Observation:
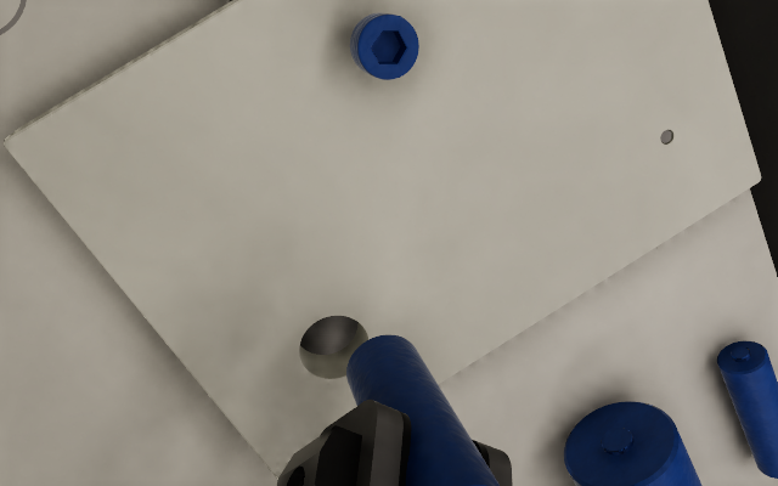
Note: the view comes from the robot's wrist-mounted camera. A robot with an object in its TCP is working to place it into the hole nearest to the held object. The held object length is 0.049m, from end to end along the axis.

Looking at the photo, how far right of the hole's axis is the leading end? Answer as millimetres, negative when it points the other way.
8.2

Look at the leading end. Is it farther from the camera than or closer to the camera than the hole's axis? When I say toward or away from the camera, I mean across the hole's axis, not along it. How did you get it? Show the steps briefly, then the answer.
Leading end at (383,367), hole at (334,348)
Gap along the axis ≈ 24.0 mm
Pushed straight in, it lands at (359,318)
Its miss has a component of 17.0 px closer to the camera
Scale that way ≈ 3.64 px/mm
Offset = 17.0 / 3.64 = 4.7 mm
Final answer: Closer

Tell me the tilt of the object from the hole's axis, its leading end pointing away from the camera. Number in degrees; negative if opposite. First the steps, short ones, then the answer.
If it were straight, the object would be seen about 33° from end-on
It's seen about 33° from end-on
Its rear end leans 33 - 33 = 0°
Final answer: 0
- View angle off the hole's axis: 30 degrees
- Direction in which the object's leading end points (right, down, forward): [-0.26, -0.34, 0.91]
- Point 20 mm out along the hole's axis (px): (351,390)
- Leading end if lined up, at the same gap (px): (354,400)
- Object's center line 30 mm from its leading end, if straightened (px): (425,453)
